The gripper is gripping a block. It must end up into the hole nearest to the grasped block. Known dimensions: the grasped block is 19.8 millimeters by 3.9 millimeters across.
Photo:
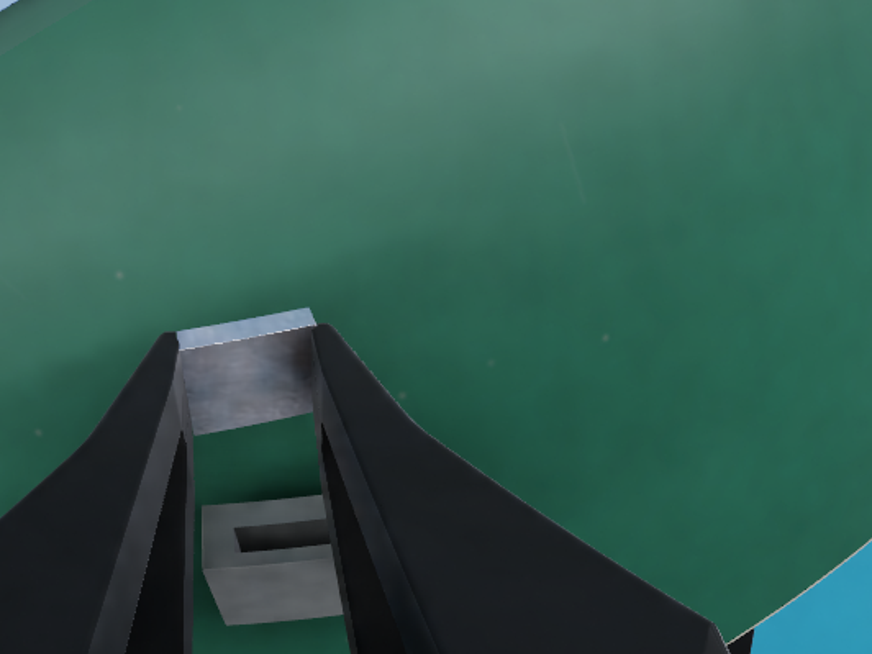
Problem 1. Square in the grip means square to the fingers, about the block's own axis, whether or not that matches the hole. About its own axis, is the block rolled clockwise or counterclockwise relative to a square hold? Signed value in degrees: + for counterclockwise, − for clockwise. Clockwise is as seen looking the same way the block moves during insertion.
10

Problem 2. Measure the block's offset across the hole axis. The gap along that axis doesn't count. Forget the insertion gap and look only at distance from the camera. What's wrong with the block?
Too far from the camera.

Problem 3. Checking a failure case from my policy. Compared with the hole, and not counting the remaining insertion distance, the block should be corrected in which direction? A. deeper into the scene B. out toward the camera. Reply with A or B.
B

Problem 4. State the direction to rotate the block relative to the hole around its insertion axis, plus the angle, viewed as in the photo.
clockwise, 11°
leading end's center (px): [253, 415]
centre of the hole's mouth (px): [292, 535]
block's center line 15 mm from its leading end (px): [247, 351]
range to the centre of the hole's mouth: 14.6 cm
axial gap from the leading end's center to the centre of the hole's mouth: 31.6 mm
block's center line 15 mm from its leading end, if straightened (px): [241, 354]
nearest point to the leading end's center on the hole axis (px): [276, 441]
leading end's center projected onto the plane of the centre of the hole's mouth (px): [273, 511]
